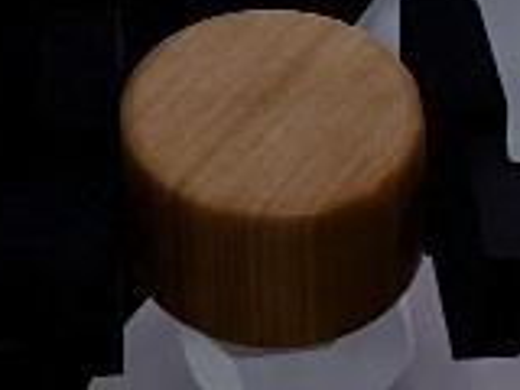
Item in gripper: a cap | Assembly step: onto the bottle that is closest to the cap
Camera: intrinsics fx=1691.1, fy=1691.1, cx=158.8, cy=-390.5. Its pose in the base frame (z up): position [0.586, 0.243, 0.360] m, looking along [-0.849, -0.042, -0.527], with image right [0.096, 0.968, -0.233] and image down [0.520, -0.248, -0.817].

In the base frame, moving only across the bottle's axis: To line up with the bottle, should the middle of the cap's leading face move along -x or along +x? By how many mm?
-x, 0.2 mm

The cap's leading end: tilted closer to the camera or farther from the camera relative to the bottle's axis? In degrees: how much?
closer, 6°

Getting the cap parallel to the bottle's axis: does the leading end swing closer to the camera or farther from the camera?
farther

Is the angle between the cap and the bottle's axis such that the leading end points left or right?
left

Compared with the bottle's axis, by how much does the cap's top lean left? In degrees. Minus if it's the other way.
-12

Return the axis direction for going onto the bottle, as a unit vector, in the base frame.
[0.00, 0.00, -1.00]

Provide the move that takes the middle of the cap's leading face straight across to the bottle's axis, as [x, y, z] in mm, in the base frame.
[-0.2, -0.3, 0.0]

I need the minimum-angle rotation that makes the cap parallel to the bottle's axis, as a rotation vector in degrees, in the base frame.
[11, 7, 0]

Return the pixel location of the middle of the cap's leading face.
[274, 231]

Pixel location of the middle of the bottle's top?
[277, 251]

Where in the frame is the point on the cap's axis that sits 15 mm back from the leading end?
[270, 113]

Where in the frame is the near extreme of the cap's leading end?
[315, 348]

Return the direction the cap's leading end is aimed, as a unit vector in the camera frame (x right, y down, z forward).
[0.05, 0.91, 0.41]

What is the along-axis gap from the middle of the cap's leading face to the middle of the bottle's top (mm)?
3.5 mm

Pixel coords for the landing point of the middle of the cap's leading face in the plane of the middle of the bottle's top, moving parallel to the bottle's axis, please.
[280, 252]

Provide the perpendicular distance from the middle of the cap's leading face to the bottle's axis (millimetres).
0.4 mm
